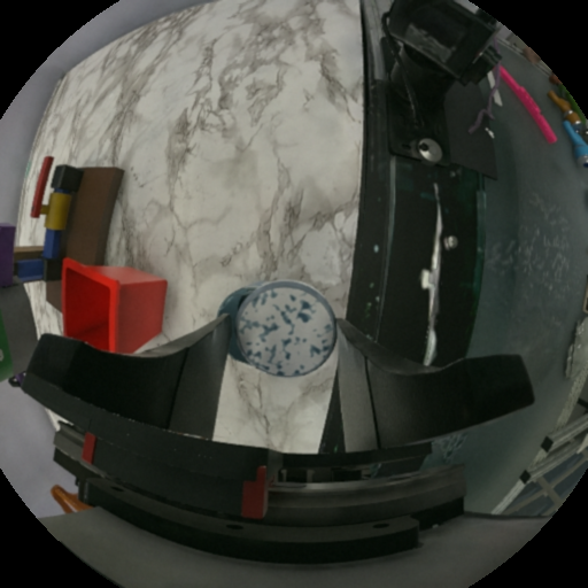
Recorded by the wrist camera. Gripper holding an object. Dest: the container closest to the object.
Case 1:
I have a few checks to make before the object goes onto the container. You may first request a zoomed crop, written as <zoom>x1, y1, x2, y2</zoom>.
<zoom>160, 170, 450, 460</zoom>
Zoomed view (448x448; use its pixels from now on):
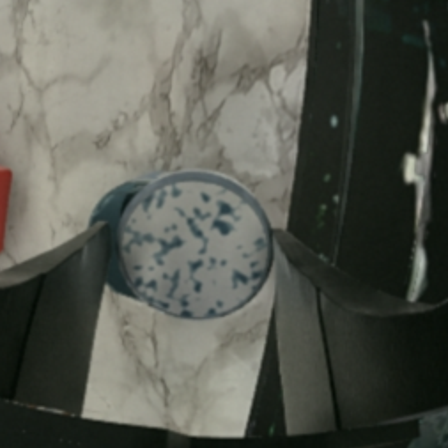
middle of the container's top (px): (140, 247)
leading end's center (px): (195, 244)
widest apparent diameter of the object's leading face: 151 px
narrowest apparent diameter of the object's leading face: 141 px
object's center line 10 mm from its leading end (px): (194, 252)
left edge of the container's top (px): (85, 244)
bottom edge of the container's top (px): (143, 302)
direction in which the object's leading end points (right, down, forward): [0.03, -0.19, 0.98]
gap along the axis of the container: 15 mm
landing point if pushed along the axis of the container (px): (199, 235)
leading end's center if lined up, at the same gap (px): (131, 257)
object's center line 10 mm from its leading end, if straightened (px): (192, 252)
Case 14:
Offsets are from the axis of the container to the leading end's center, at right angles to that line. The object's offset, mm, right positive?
29 mm
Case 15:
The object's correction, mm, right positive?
-29 mm
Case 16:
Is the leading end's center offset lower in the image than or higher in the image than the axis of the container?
higher
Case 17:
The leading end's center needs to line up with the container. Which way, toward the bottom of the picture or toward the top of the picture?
down
